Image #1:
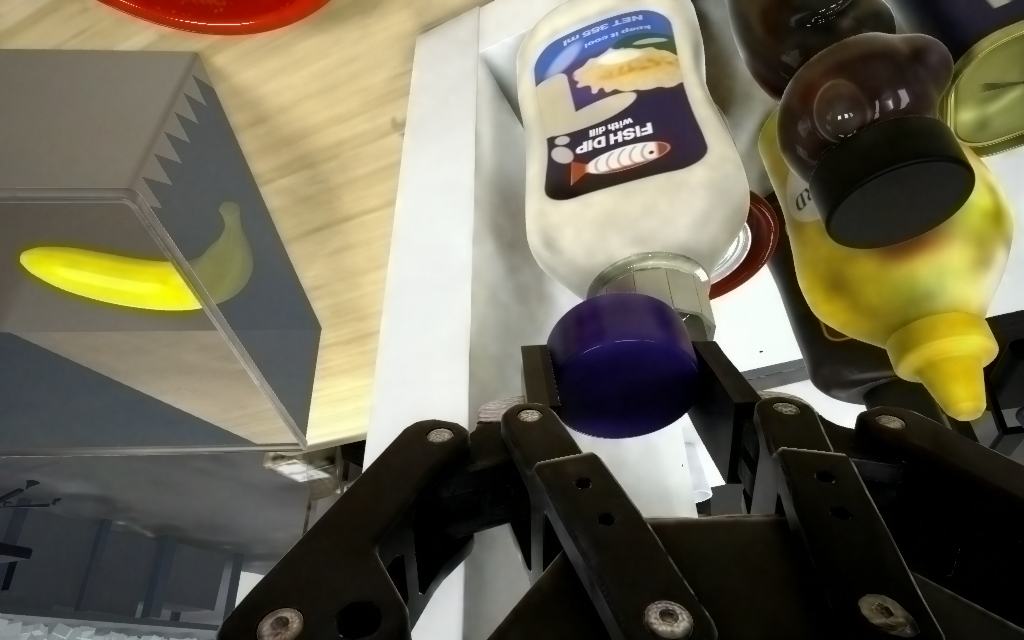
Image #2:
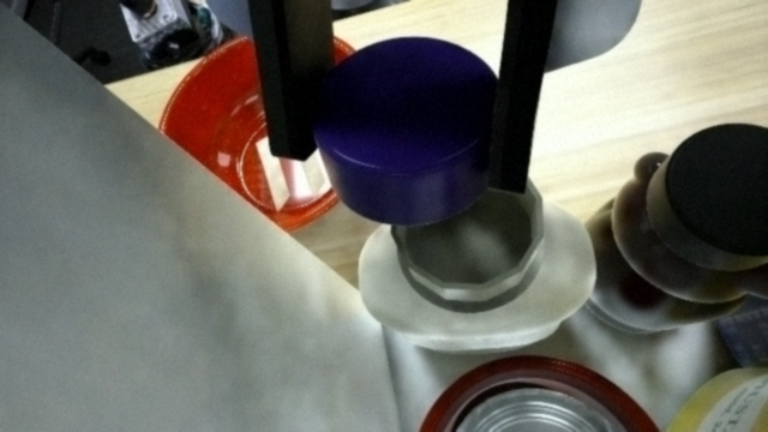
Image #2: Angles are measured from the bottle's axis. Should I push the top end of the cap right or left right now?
Left
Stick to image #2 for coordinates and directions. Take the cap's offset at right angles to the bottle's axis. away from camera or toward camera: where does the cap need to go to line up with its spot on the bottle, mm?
toward camera, 15.6 mm
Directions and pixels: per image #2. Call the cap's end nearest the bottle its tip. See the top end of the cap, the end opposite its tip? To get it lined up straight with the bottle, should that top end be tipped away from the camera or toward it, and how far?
Toward the camera, 12 degrees.
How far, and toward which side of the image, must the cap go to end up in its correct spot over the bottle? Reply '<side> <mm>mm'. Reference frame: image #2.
right 9.2mm
